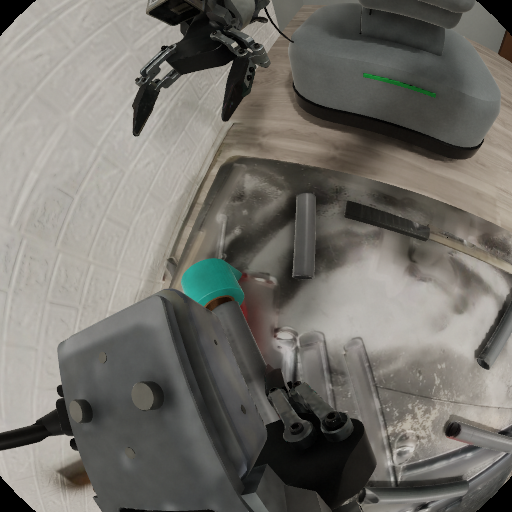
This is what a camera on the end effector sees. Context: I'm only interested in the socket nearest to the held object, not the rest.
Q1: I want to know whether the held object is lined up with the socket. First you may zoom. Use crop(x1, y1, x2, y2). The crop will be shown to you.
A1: crop(140, 270, 300, 430)
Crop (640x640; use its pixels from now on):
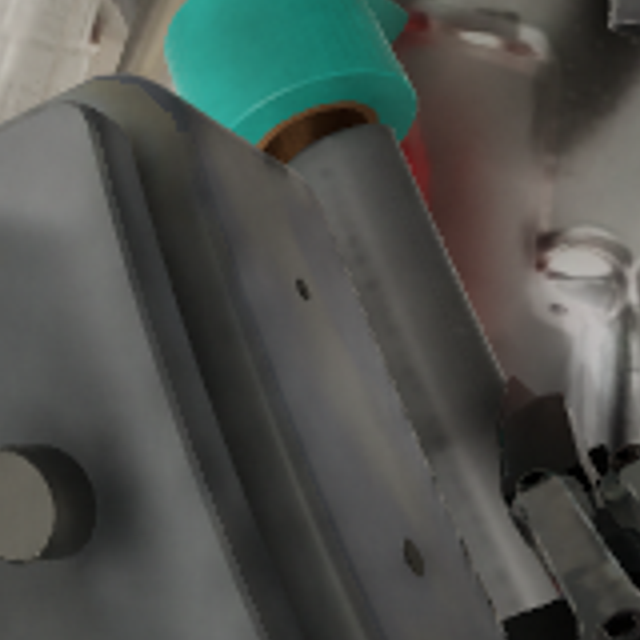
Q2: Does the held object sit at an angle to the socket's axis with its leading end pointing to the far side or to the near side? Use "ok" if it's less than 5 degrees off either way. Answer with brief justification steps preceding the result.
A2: If it were straight, the held object would be seen about 62° from end-on
It's seen about 71° from end-on
Its back end leans 71 - 62 = 9° to the far side, so its leading end points to the near side
Answer: near side
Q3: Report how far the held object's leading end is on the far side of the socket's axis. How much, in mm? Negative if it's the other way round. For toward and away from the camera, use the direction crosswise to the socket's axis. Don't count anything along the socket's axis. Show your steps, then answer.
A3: Leading end at x=340, y=151, socket at x=315, y=144
Gap along the axis ≈ 4.1 mm
Pushed straight in, it lands at x=333, y=136
Its miss has a component of 0.5 px to the near side
Scale that way ≈ 2.27 px/mm
Offset = 0.5 / 2.27 = 0.2 mm
Answer: -0.2
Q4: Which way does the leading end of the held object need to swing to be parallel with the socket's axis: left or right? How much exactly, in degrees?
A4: left, 3 degrees
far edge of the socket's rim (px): x=327, y=169
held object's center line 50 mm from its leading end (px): x=433, y=369
